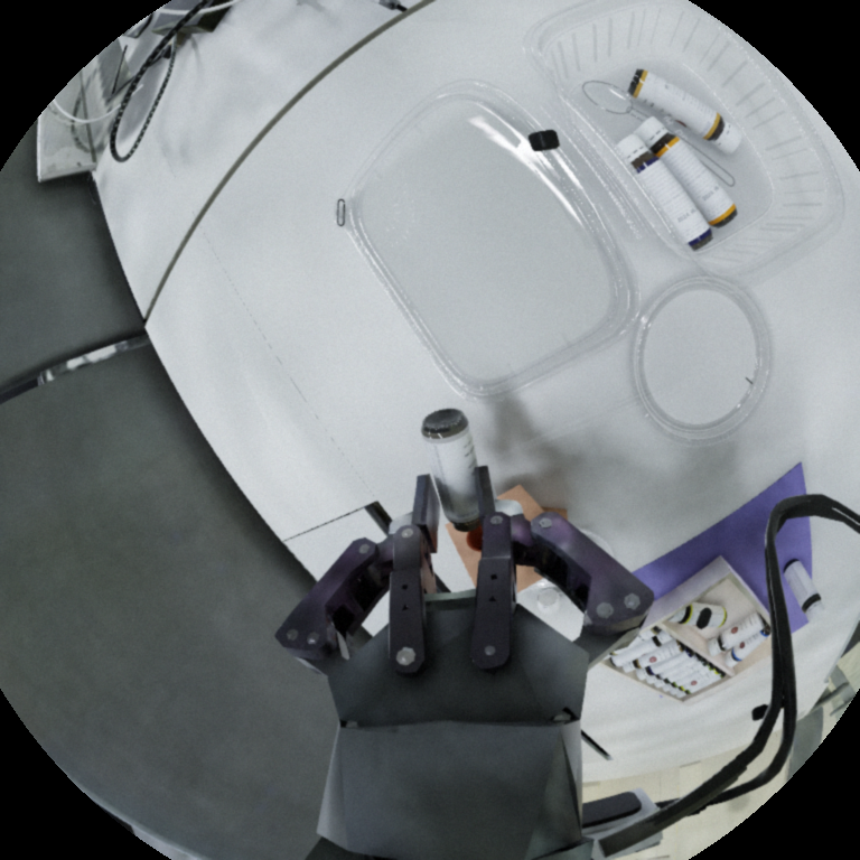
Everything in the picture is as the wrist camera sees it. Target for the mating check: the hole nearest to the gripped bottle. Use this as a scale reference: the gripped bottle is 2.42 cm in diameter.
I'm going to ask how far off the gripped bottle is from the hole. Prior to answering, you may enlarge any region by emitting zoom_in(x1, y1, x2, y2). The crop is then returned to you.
zoom_in(340, 400, 560, 620)
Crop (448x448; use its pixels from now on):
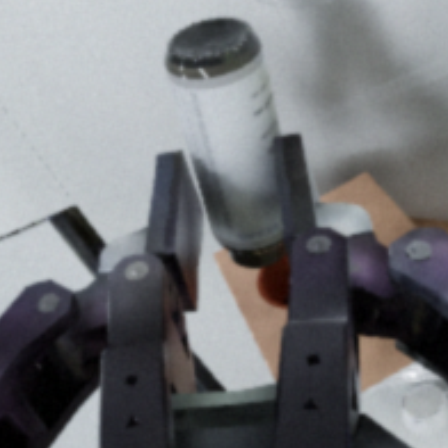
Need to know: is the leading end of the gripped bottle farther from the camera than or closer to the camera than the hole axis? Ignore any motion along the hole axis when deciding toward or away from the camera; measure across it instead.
closer
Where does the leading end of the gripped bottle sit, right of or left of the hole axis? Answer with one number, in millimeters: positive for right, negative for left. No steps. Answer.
-7.1
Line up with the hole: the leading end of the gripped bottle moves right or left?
right
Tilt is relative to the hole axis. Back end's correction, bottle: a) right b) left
b
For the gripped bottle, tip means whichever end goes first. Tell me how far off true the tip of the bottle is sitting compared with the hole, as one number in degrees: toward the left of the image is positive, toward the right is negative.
9°
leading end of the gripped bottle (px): (259, 245)
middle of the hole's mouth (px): (298, 273)
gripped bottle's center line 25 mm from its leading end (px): (244, 181)
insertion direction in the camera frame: [0.38, 0.80, 0.46]
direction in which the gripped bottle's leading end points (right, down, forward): [0.23, 0.85, 0.48]
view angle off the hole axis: 43 deg
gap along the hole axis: 25.2 mm
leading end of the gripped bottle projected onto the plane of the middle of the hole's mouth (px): (284, 296)
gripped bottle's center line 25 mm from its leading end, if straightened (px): (229, 186)
